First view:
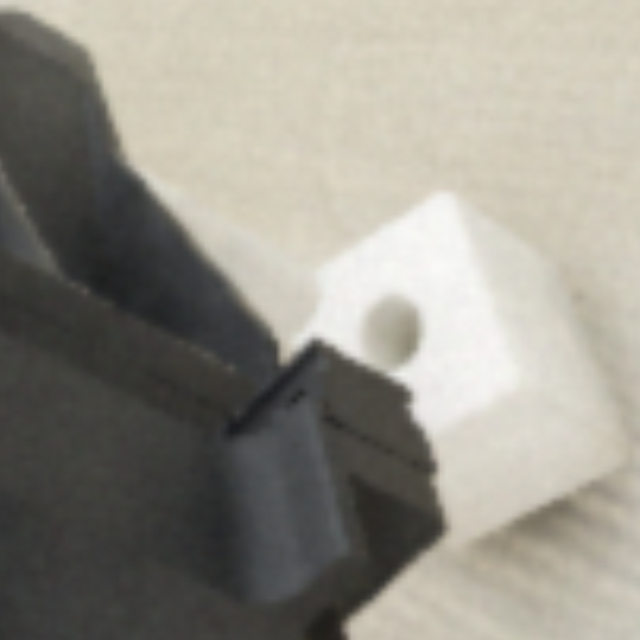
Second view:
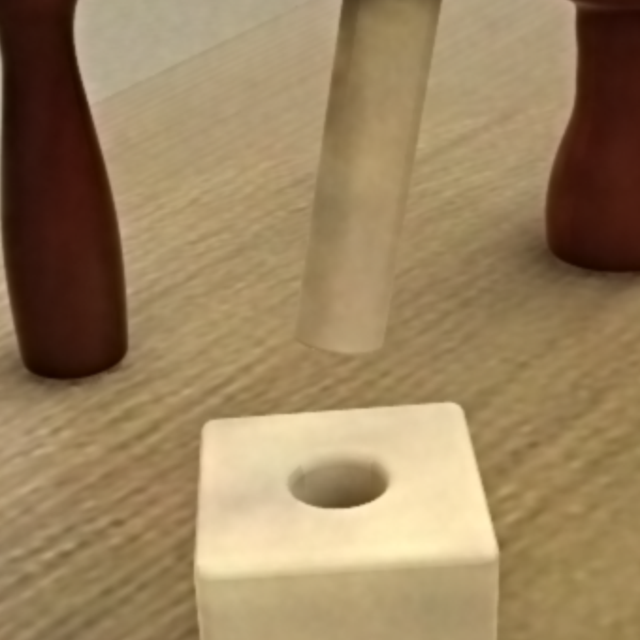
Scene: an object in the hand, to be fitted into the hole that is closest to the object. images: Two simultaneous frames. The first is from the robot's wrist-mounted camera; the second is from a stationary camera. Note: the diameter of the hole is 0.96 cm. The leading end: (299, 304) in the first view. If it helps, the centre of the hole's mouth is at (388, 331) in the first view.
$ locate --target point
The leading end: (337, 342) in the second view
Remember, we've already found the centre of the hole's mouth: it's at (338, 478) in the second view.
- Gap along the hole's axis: 13.5 mm

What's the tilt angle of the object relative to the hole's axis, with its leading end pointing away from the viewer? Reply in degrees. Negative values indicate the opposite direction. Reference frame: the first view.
-14

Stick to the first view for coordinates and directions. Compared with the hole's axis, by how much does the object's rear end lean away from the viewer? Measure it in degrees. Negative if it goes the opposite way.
14
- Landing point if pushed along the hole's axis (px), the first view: (363, 341)
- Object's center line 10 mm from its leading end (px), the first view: (239, 269)
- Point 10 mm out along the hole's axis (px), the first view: (341, 303)
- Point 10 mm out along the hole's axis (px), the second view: (335, 392)
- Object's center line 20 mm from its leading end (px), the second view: (369, 139)

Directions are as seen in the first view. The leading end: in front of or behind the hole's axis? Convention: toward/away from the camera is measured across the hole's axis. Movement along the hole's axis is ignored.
Behind

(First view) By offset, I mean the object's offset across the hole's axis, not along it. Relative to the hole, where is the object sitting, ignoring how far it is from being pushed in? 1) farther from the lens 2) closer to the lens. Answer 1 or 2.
1
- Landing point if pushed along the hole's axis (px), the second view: (341, 457)

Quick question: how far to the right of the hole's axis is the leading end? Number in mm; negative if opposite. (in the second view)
0.4

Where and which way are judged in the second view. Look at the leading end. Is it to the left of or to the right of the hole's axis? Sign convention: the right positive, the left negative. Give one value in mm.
0.4
